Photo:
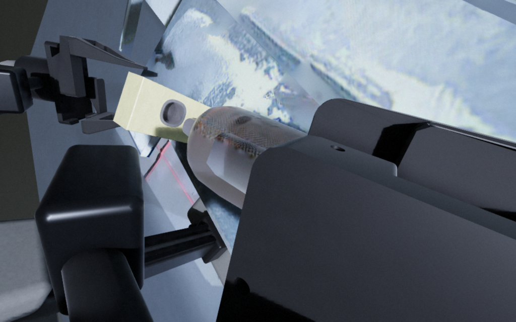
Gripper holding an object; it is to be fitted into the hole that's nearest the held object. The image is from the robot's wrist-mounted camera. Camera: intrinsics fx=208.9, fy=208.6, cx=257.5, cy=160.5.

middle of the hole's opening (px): (173, 113)
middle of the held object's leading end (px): (190, 126)
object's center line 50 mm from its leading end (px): (226, 145)
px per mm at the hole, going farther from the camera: 1.0
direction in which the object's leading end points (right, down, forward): [-0.77, -0.39, 0.51]
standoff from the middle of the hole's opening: 16 mm
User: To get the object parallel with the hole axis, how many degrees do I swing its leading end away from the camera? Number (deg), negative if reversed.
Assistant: 1
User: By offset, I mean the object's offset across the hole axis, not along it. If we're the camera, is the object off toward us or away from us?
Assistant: away from us
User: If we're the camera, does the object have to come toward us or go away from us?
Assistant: toward us
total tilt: 1 degree
